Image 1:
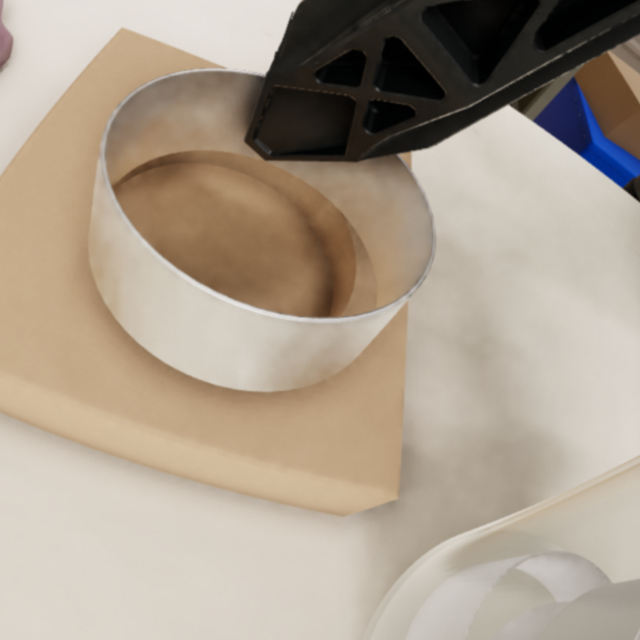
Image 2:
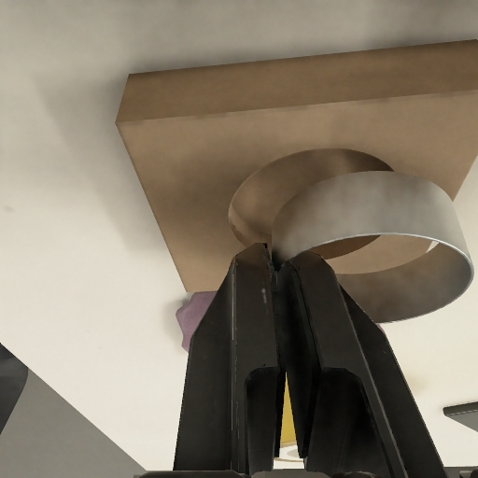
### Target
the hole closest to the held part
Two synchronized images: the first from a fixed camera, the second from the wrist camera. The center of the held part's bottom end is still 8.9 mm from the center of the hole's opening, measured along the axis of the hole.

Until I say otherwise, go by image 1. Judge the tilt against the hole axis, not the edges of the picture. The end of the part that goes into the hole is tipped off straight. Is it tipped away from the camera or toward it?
toward
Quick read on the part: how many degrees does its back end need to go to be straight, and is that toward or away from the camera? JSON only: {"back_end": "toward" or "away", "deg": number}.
{"back_end": "toward", "deg": 5}
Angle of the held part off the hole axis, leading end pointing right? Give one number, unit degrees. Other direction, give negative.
2
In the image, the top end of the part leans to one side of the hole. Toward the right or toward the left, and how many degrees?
Toward the left, 2°
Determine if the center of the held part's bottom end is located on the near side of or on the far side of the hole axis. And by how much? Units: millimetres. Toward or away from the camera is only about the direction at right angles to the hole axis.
10.5 mm to the near side
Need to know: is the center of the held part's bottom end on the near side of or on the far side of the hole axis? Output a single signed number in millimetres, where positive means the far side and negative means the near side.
-10.5
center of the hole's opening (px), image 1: (230, 228)
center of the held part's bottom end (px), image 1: (243, 250)
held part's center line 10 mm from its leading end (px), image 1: (263, 206)
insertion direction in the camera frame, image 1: [-0.44, 0.54, 0.71]
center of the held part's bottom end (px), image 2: (358, 232)
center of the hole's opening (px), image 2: (313, 215)
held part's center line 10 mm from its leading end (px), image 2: (362, 263)
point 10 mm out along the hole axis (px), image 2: (318, 242)
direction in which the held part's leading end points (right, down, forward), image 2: [0.07, -0.82, 0.57]
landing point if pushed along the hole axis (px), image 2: (352, 207)
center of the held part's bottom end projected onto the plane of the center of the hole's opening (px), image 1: (227, 280)
